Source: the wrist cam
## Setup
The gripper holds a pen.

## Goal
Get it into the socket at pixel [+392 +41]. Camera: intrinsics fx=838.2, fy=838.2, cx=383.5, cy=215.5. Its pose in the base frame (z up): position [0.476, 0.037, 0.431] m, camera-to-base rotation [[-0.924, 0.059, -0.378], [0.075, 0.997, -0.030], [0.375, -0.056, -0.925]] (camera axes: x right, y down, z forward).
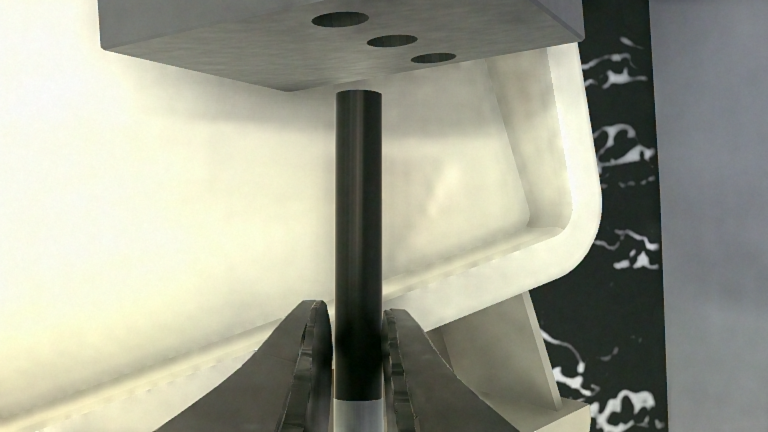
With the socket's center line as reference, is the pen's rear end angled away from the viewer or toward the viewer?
toward

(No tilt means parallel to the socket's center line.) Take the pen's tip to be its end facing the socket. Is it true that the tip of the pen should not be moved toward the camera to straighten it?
No

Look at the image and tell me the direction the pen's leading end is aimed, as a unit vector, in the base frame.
[-0.08, -1.00, -0.01]

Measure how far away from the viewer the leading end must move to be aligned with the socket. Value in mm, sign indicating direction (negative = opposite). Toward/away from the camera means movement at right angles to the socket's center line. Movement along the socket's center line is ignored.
-1

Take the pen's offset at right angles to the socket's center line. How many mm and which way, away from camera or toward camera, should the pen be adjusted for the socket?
1 mm toward the camera.

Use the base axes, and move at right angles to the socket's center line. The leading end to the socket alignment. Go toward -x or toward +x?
-x

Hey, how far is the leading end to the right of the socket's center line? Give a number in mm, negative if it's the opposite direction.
-7

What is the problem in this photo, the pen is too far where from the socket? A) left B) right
A

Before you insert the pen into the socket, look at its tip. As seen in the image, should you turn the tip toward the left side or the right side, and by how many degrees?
The left side, 4.2 degrees

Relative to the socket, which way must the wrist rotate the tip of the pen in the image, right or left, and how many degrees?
Left, 4.2 degrees

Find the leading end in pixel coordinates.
(358, 94)

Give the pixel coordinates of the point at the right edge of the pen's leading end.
(382, 94)

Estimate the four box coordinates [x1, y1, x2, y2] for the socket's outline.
[366, 34, 417, 47]

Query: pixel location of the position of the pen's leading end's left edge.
(334, 94)

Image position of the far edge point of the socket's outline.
(392, 47)

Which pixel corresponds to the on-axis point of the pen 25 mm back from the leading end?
(358, 225)

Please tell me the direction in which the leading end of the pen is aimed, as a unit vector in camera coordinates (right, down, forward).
[0.00, -1.00, 0.07]

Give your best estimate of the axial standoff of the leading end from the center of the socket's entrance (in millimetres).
9

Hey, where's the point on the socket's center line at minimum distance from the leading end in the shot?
(395, 90)
